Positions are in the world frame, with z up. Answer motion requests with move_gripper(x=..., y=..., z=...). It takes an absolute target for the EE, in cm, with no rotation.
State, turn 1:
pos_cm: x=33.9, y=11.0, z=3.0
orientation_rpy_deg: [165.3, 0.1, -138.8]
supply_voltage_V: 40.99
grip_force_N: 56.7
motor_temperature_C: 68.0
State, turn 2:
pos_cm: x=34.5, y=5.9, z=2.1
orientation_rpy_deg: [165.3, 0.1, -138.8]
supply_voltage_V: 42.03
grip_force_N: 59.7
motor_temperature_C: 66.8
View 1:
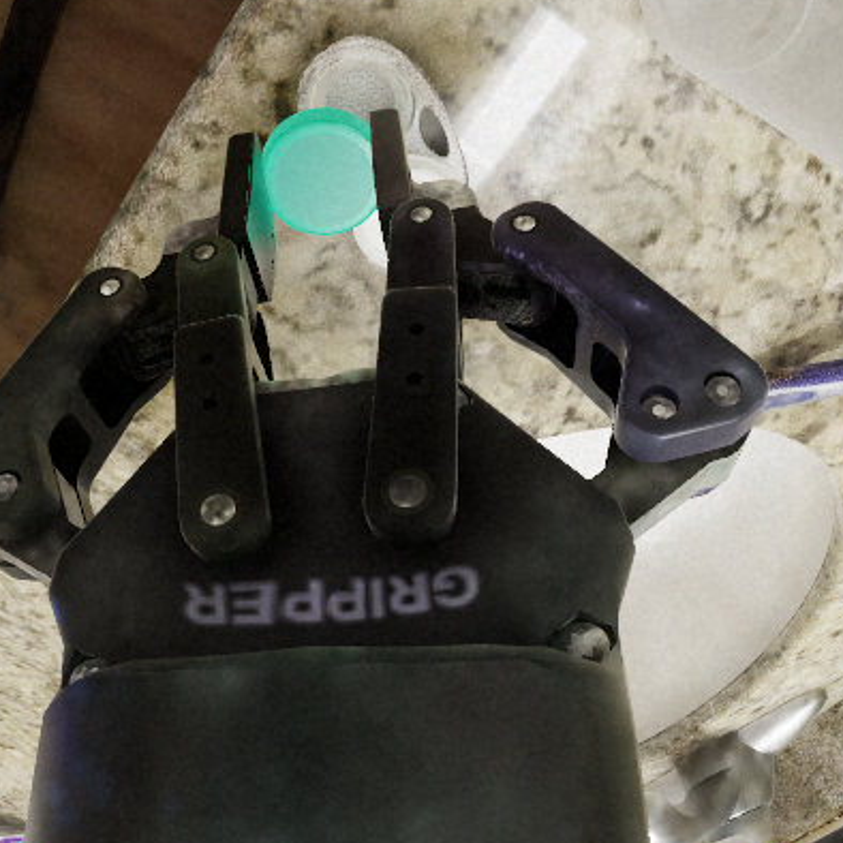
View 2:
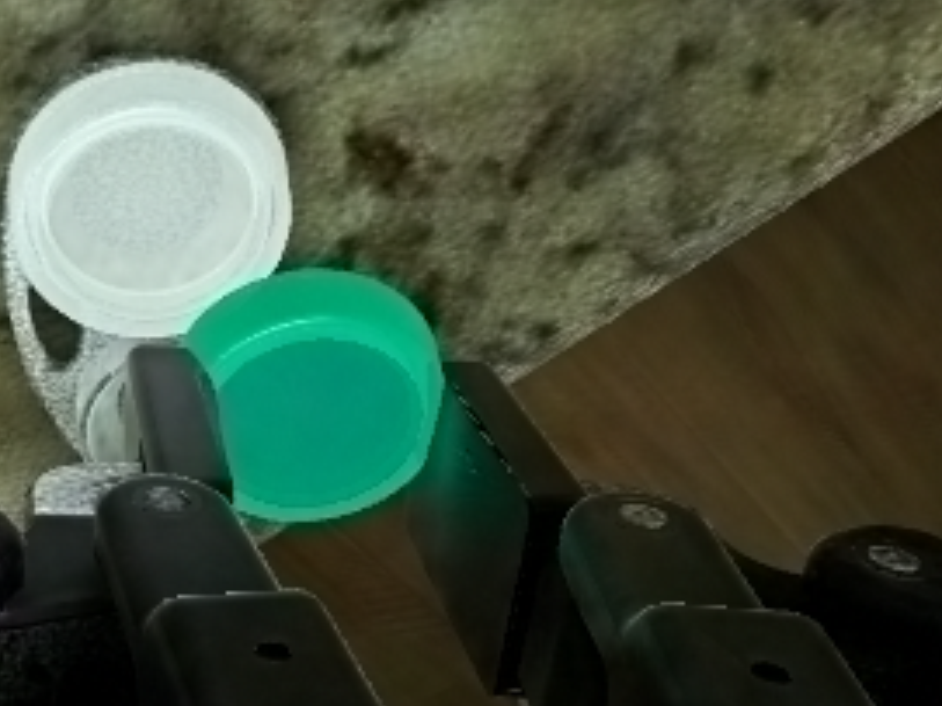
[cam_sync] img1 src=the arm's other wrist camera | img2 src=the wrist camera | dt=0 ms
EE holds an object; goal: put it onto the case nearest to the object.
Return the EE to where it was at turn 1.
move_gripper(x=33.9, y=11.0, z=3.0)
